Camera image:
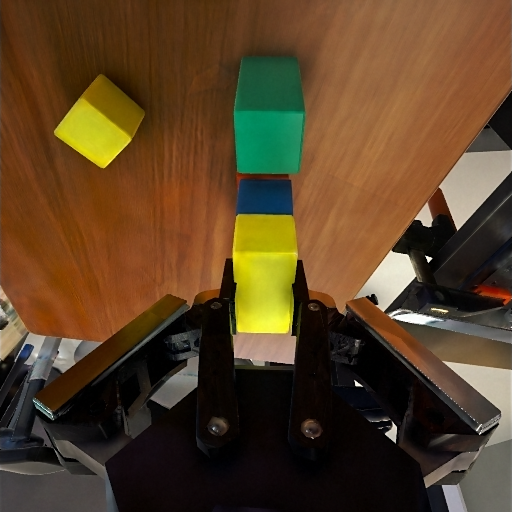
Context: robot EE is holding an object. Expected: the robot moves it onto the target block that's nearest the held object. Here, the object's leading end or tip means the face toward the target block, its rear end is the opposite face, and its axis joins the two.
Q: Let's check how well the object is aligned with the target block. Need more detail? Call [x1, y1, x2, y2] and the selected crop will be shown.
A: [210, 170, 360, 320]
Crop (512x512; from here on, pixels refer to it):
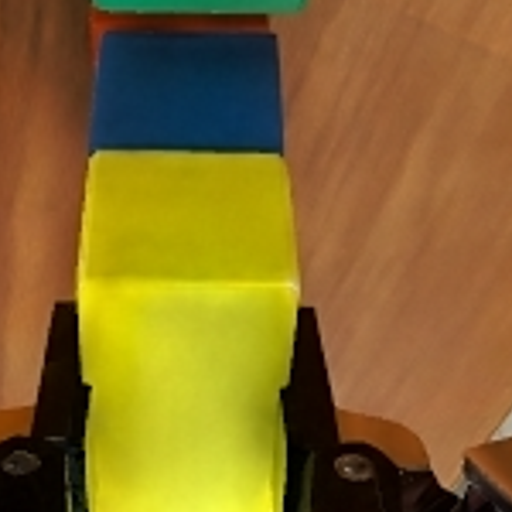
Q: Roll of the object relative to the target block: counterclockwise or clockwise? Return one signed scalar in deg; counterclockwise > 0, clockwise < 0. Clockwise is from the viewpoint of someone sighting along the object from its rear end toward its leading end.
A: 0
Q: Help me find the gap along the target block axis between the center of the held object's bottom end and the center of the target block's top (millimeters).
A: 4.1 mm
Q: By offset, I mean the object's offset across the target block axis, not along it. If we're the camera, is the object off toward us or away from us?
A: toward us
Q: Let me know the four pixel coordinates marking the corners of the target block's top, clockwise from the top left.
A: (85, 148), (287, 151), (260, 397), (101, 394)
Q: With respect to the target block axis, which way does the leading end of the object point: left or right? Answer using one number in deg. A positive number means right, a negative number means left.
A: 0
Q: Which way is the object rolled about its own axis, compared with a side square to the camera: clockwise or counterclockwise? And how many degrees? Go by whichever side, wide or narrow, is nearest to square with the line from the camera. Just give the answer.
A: clockwise, 1°
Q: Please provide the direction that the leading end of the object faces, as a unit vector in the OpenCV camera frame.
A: [0.02, -0.68, 0.73]
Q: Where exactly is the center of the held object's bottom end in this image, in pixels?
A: (183, 299)
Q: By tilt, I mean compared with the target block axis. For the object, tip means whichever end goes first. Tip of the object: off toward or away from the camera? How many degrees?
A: Away, 6°
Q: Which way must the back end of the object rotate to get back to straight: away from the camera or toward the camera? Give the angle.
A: Away from the camera, 6°
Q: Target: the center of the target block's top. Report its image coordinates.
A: (183, 287)
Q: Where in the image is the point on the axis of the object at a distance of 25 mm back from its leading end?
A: (182, 415)
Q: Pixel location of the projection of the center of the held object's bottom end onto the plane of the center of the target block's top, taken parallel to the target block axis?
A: (184, 280)
